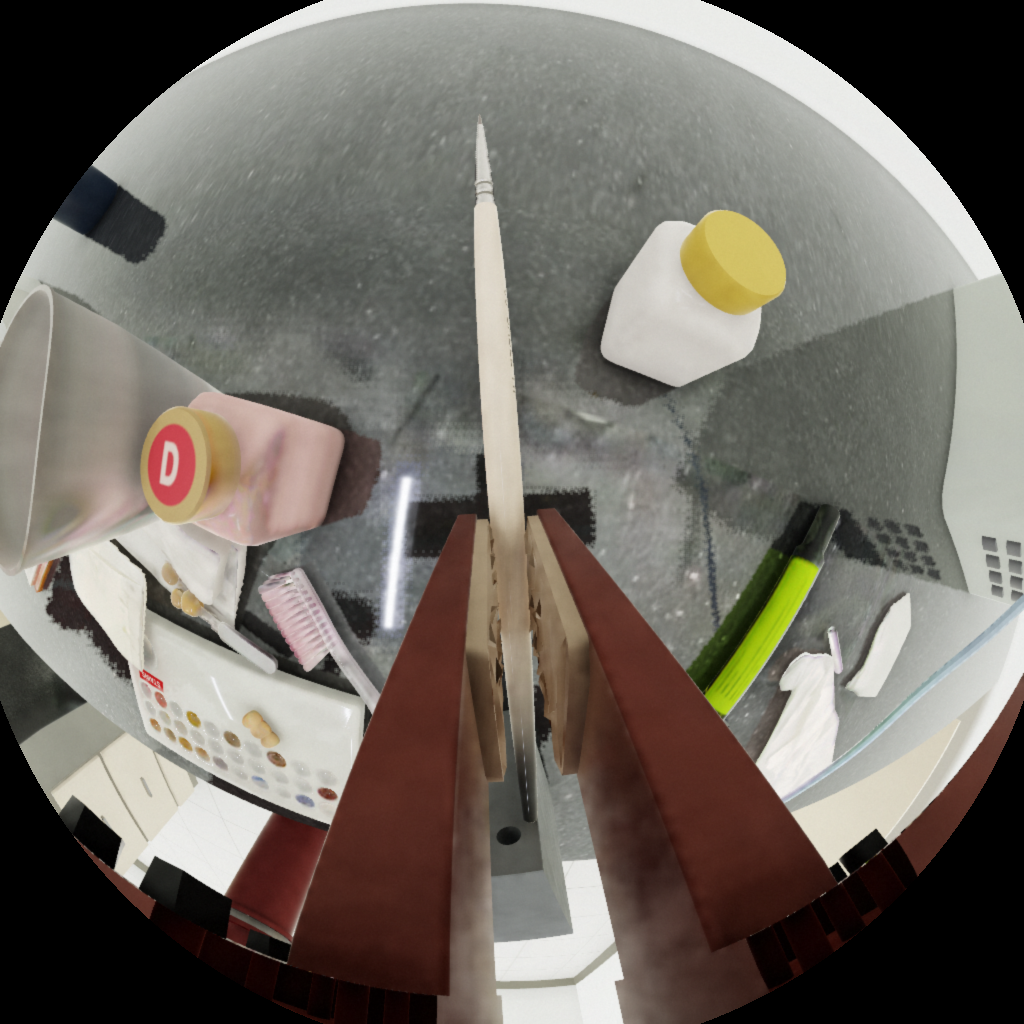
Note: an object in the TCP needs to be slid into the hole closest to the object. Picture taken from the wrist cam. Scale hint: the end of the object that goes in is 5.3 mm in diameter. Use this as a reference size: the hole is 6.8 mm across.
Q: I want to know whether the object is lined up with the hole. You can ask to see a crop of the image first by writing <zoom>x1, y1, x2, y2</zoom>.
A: <zoom>480, 730, 590, 840</zoom>
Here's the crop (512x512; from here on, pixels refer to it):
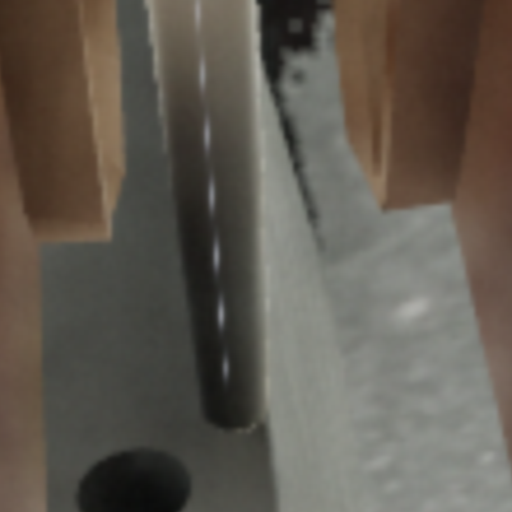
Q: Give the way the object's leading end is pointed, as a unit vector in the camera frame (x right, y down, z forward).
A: [0.07, 0.99, 0.10]
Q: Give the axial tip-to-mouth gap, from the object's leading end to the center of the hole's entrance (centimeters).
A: 0.23
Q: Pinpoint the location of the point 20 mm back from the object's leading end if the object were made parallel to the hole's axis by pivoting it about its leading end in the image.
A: (156, 211)
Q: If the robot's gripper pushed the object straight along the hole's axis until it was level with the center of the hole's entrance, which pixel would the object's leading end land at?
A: (243, 439)
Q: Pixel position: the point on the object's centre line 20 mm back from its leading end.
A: (218, 205)
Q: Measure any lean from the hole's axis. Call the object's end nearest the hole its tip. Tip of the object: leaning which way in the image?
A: Left
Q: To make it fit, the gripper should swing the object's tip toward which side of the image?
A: Right
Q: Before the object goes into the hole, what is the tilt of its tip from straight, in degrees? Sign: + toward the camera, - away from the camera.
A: -3°
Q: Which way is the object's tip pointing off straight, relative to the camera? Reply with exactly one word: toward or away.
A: away
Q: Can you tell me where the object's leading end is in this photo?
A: (235, 418)
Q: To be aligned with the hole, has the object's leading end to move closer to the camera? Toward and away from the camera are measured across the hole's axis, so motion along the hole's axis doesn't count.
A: Yes
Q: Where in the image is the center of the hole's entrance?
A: (133, 491)
